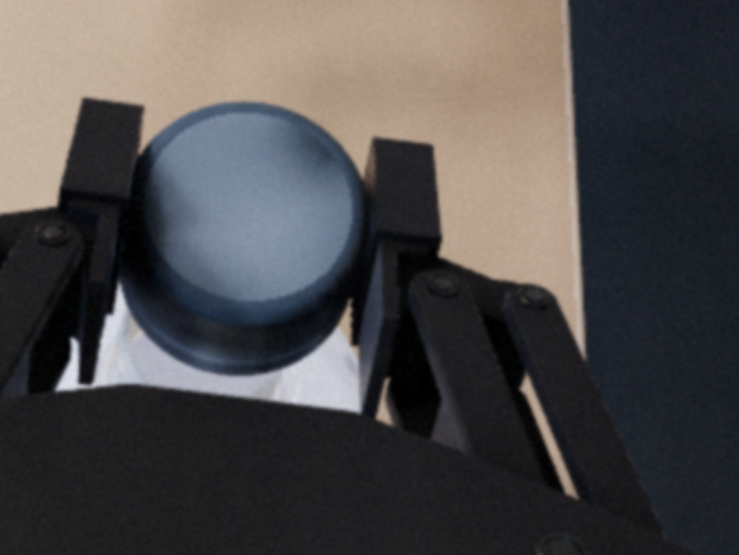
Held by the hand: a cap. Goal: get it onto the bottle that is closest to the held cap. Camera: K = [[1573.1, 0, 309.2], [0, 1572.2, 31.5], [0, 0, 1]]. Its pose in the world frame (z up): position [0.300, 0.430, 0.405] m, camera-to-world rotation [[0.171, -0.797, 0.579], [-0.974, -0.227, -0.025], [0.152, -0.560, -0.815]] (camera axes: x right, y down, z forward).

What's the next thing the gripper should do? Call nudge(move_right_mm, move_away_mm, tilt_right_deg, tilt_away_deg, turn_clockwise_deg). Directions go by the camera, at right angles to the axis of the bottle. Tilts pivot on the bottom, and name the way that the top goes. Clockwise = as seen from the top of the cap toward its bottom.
nudge(-2.0, 3.3, 1, 2, 0)
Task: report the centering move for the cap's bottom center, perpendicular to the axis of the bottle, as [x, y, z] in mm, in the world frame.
[3.3, 2.0, 0.0]
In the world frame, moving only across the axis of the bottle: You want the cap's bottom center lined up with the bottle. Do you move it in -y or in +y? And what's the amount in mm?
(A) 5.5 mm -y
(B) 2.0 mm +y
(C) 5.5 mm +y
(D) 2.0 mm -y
B
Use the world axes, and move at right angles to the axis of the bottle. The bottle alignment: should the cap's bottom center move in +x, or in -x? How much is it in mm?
+x, 3.3 mm
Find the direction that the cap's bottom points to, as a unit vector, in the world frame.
[0.03, -0.02, -1.00]
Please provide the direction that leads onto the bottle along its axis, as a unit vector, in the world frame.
[0.00, 0.00, -1.00]
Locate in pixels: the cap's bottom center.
(236, 264)
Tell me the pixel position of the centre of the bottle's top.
(204, 333)
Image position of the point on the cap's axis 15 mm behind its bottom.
(247, 213)
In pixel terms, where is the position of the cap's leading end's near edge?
(209, 374)
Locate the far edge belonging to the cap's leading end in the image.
(261, 163)
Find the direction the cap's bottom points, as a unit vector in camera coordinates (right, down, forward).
[-0.12, 0.54, 0.83]
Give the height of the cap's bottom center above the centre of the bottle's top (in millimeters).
30.7 mm
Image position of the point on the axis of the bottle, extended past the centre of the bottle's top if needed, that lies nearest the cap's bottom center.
(227, 238)
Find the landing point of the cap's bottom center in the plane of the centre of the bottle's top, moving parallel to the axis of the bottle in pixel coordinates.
(212, 356)
